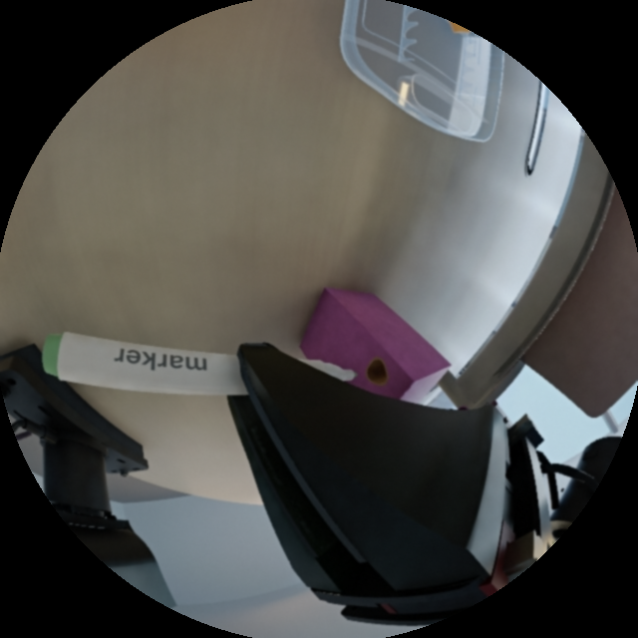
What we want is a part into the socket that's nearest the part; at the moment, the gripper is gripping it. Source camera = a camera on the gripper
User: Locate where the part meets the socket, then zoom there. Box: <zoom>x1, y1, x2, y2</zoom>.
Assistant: <zoom>310, 310, 410, 410</zoom>
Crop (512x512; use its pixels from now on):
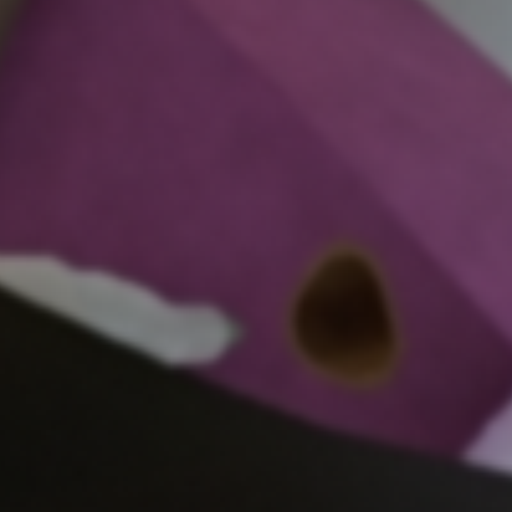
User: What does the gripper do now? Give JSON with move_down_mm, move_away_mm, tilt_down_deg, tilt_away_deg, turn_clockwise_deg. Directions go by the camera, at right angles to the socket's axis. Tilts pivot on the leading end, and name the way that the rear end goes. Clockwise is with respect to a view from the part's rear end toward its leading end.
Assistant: {"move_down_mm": 1.2, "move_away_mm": -0.7, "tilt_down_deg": 6, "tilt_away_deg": 8, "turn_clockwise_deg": 0}
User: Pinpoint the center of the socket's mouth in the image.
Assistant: (343, 319)
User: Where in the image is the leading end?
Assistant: (239, 331)
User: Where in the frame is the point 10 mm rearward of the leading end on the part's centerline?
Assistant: (170, 334)
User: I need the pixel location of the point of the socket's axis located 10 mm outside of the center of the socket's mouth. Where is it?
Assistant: (278, 335)
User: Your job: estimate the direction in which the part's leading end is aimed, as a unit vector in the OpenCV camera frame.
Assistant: [0.73, 0.15, 0.66]
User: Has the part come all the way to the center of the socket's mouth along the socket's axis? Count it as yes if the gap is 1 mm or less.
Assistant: no
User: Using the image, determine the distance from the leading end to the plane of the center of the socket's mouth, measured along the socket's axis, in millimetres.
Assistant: 14.3 mm
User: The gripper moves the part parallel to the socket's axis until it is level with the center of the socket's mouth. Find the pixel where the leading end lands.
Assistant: (336, 309)
